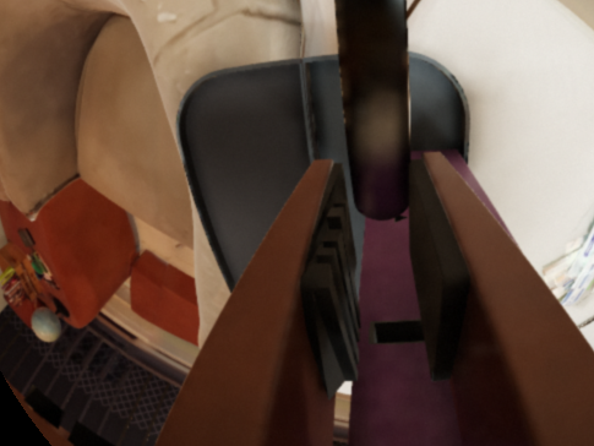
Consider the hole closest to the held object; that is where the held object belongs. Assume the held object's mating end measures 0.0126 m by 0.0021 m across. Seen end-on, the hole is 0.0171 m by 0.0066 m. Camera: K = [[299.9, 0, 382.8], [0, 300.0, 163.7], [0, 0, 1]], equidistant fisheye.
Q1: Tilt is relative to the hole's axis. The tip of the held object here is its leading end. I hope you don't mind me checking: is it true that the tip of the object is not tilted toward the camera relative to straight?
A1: Yes
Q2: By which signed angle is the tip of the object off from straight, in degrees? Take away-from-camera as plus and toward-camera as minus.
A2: +12°
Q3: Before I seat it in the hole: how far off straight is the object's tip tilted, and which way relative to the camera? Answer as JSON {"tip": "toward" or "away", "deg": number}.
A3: {"tip": "away", "deg": 12}
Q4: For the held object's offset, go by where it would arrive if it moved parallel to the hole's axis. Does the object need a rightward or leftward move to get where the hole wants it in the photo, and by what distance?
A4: Rightward, 4.8 mm
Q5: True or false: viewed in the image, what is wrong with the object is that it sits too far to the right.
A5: False
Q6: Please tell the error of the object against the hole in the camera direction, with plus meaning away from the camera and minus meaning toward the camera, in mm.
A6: +15.0 mm
